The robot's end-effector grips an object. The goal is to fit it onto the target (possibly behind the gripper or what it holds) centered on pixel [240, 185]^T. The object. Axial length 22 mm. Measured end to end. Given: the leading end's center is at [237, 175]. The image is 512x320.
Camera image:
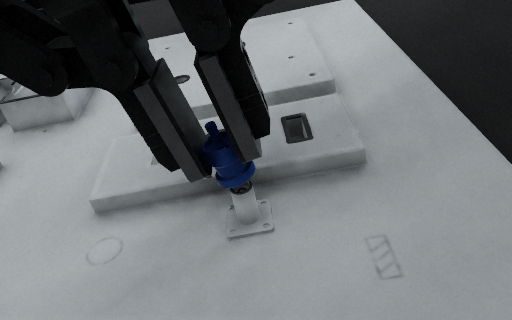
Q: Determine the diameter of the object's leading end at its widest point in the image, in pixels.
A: 41

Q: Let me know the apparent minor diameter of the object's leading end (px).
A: 21

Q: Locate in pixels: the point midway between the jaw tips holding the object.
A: [218, 140]

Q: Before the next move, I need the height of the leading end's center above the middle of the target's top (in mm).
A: 4.5

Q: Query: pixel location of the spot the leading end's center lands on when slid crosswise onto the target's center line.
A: [238, 175]

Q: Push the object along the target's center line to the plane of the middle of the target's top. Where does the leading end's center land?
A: [239, 185]

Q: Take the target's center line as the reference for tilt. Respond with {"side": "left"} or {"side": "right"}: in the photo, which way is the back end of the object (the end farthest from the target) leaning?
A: {"side": "left"}

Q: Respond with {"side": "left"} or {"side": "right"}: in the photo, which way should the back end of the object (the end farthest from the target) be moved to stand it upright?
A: {"side": "right"}

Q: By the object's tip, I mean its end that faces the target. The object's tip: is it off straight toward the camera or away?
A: Toward, by 5°.

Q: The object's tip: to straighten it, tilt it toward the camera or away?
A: Away, by 5°.
